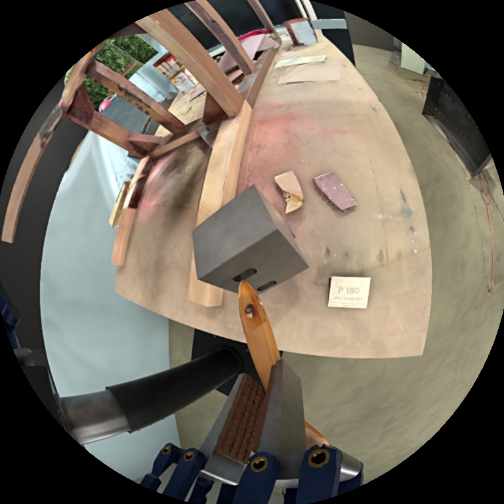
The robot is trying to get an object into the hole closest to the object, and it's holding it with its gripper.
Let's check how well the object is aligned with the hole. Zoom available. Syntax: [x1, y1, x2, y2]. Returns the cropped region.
[200, 230, 320, 350]
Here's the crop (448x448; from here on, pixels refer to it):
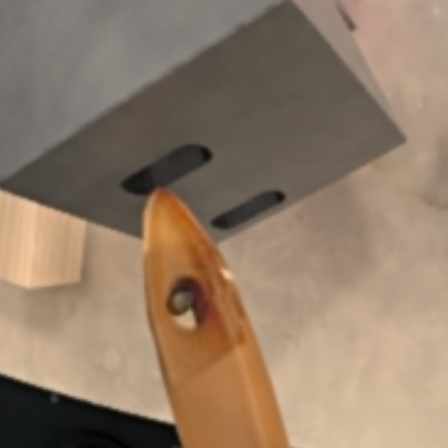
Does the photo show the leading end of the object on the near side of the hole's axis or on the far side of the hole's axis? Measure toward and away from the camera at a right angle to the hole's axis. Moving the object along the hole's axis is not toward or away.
near side
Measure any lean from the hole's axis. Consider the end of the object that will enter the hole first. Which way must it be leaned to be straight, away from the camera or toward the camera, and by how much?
Toward the camera, 13°
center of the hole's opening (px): (166, 171)
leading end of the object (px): (159, 190)
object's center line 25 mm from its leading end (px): (185, 279)
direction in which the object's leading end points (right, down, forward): [-0.25, -0.63, 0.73]
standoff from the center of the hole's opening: 7 mm
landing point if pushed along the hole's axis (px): (151, 164)
